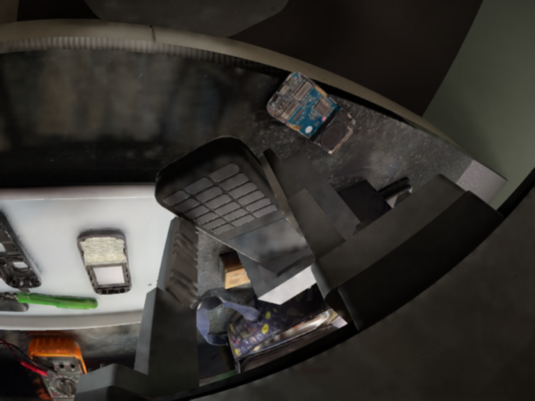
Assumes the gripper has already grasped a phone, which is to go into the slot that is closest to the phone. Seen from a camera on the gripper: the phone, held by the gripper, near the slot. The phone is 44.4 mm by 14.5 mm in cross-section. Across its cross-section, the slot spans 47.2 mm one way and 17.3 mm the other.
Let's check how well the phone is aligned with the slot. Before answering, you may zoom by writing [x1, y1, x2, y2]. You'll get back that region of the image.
[120, 130, 370, 380]
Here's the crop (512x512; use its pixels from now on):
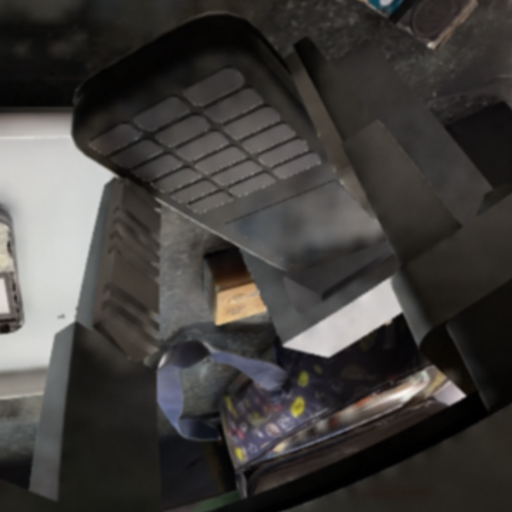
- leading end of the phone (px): (344, 238)
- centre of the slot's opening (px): (345, 260)
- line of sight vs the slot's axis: 26°
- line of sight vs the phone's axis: 28°
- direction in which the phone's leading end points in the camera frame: [0.43, 0.44, 0.79]
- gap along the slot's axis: 0.3 cm
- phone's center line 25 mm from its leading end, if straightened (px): (315, 213)
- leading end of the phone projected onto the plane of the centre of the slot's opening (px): (347, 240)
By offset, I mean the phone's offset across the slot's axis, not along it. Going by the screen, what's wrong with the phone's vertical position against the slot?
It's high
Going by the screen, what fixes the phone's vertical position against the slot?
Bring it lower
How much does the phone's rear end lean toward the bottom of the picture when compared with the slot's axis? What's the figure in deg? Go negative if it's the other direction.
0
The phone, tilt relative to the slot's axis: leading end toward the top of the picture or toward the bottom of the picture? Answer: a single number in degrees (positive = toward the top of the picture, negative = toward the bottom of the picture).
0
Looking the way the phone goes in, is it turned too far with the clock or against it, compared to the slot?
With it
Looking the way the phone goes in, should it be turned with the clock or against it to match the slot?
Against it
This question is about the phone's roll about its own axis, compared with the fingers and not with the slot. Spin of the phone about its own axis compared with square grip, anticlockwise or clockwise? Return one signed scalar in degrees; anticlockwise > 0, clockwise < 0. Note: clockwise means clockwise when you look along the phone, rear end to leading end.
-14
